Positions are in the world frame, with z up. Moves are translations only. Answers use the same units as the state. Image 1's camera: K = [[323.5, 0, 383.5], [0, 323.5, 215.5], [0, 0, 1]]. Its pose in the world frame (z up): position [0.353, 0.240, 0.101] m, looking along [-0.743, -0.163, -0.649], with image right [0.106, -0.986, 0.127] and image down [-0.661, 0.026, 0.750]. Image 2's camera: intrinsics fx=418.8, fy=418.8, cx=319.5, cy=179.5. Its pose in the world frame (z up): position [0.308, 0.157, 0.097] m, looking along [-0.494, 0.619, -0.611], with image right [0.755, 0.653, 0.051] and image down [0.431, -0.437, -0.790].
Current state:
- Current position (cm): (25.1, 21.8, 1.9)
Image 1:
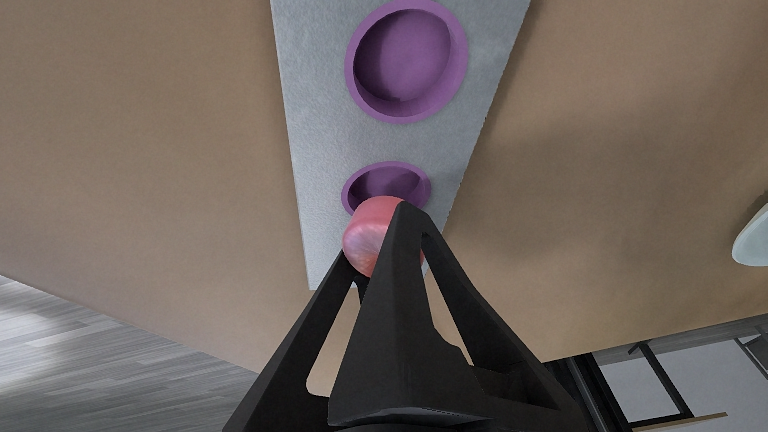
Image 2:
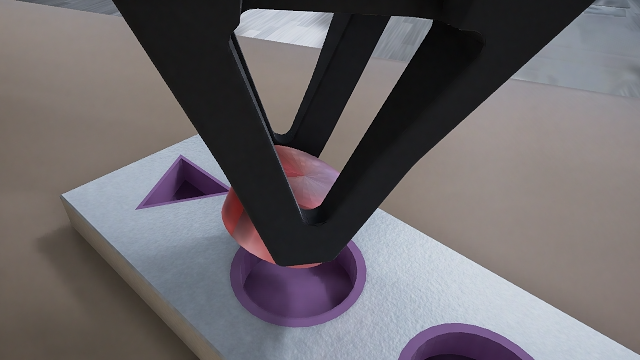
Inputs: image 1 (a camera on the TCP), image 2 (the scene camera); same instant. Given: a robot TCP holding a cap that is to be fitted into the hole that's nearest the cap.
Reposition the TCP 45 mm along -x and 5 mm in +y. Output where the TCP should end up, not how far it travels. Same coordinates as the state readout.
(20.6, 22.3, 1.9)
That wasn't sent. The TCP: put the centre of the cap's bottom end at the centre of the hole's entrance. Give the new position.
(25.8, 21.9, 0.7)
